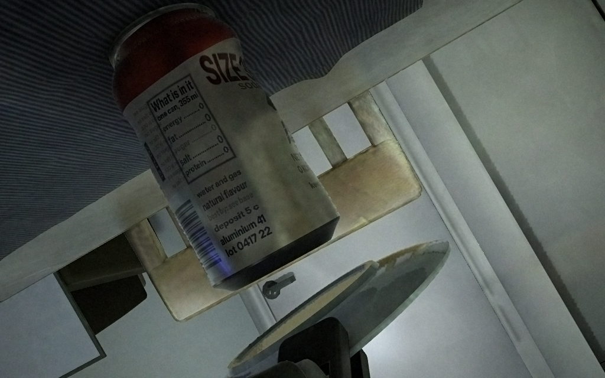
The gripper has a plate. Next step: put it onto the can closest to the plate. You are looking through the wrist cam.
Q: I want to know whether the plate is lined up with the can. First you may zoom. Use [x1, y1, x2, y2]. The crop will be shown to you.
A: [200, 98, 480, 378]
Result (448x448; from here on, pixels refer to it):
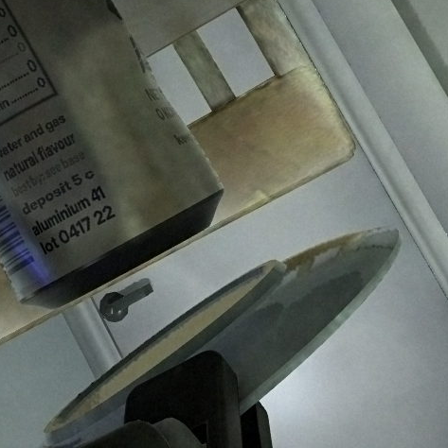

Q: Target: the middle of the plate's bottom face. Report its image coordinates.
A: x=161, y=341

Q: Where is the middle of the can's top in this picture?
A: x=128, y=269

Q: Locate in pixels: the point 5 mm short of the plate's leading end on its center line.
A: x=172, y=357

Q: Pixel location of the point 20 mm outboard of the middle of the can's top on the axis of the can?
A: x=161, y=332

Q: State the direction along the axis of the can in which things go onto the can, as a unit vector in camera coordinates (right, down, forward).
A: [-0.47, -0.88, 0.10]

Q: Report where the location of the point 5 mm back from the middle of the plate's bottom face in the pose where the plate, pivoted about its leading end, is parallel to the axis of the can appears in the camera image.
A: x=170, y=358

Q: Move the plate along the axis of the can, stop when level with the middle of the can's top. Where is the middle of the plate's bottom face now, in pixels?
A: x=125, y=271

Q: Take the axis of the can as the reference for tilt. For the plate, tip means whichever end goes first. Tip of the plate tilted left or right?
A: Left

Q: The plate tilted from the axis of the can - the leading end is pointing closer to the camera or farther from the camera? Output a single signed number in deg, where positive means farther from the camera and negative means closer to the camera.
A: +1
